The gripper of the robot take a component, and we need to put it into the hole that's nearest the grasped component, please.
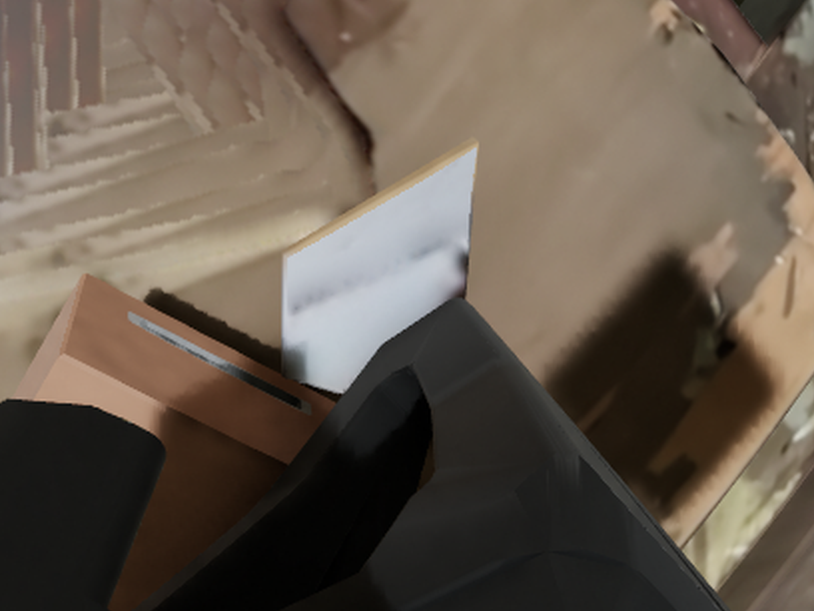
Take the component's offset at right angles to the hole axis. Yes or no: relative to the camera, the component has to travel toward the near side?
Yes
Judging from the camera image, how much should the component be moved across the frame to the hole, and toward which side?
11 mm toward the left
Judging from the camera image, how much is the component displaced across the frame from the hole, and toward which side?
11 mm toward the right
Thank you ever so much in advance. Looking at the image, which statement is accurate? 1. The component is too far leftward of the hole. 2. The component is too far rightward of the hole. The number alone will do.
2
